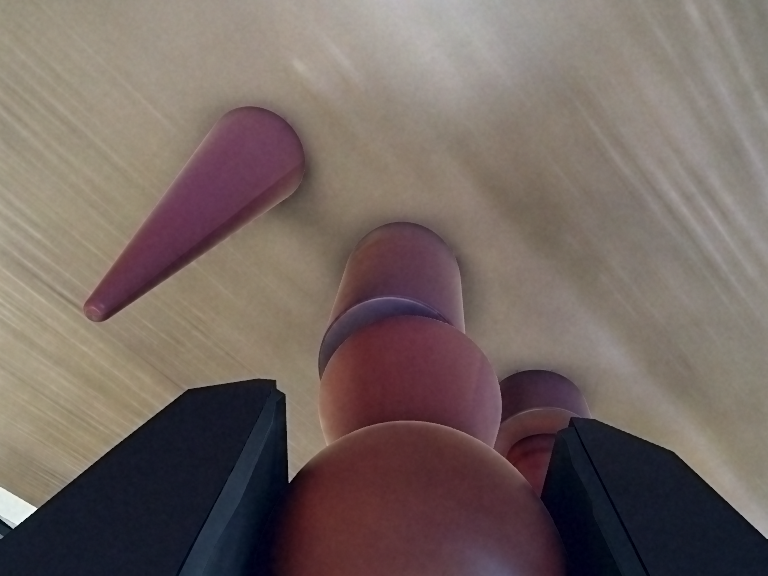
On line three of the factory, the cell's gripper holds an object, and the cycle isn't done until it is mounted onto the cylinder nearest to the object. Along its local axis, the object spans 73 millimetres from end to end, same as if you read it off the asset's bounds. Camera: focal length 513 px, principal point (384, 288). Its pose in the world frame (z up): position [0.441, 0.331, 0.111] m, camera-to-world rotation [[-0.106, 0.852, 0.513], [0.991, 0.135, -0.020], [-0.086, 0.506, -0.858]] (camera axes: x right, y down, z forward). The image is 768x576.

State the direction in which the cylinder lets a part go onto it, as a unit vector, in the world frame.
[0.00, 0.00, -1.00]
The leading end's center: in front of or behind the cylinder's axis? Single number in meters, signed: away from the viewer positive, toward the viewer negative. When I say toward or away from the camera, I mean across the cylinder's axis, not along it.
-0.0004
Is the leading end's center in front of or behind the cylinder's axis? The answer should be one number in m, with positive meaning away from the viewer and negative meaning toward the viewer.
-0.0004
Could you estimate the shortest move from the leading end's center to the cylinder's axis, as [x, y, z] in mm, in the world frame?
[0.6, -4.2, 0.0]
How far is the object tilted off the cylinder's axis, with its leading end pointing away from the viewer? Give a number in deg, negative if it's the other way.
+25
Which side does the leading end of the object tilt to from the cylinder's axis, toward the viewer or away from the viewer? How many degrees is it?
25° away
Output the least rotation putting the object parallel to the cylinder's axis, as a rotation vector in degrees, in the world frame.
[-2, 25, 0]
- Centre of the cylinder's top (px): (392, 375)
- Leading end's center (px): (408, 405)
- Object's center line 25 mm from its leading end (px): (406, 454)
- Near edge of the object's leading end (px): (417, 315)
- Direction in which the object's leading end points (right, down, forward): [0.07, -0.09, 0.99]
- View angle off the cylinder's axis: 40°
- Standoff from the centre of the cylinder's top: 0.0097 m
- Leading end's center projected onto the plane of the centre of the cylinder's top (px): (410, 375)
